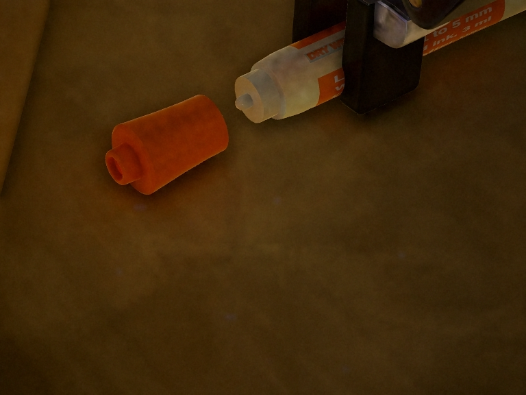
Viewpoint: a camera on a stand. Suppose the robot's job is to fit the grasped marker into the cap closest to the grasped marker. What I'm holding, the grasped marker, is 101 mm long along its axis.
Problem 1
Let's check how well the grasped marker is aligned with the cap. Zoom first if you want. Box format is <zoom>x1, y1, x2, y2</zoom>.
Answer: <zoom>140, 0, 390, 250</zoom>
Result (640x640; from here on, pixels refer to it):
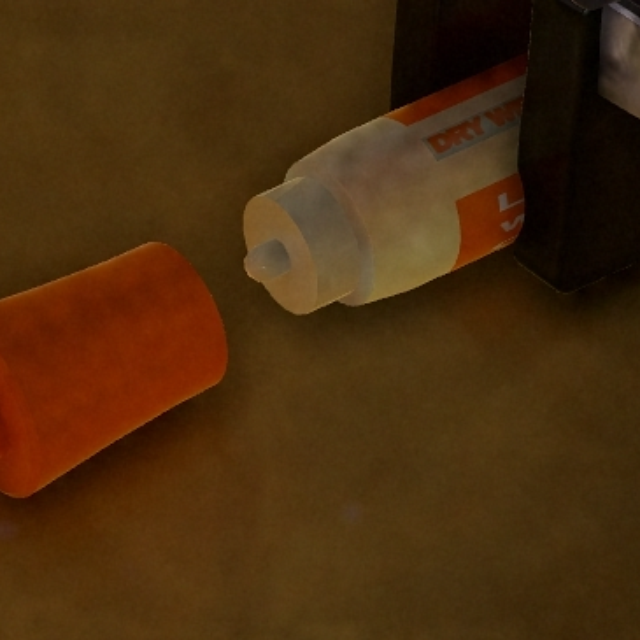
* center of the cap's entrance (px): x=180, y=314
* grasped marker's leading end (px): x=247, y=270
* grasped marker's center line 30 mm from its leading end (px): x=487, y=162
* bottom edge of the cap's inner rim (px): x=210, y=378
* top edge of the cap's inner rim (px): x=149, y=250
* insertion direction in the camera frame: [-0.79, 0.41, -0.46]
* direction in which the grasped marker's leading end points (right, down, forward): [-0.81, 0.39, -0.44]
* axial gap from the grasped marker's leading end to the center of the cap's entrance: 8 mm
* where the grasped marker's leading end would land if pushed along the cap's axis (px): x=180, y=302
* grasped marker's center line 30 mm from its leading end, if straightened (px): x=481, y=158
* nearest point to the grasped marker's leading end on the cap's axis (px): x=247, y=282

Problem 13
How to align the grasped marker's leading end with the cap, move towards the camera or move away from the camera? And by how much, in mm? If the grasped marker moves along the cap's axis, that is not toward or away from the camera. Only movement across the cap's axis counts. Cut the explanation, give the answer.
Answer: away, 1 mm

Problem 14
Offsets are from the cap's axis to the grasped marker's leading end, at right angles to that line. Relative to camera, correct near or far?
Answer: Far

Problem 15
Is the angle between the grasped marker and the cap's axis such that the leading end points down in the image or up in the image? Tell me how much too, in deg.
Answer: up, 1 degree

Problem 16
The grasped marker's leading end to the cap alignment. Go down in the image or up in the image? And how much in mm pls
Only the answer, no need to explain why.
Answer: down, 1 mm

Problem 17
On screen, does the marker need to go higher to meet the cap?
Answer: No

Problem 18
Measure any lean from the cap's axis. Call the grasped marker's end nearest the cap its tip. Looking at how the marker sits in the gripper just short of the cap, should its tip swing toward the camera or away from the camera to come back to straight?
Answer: Its tip should swing 2° toward the camera.
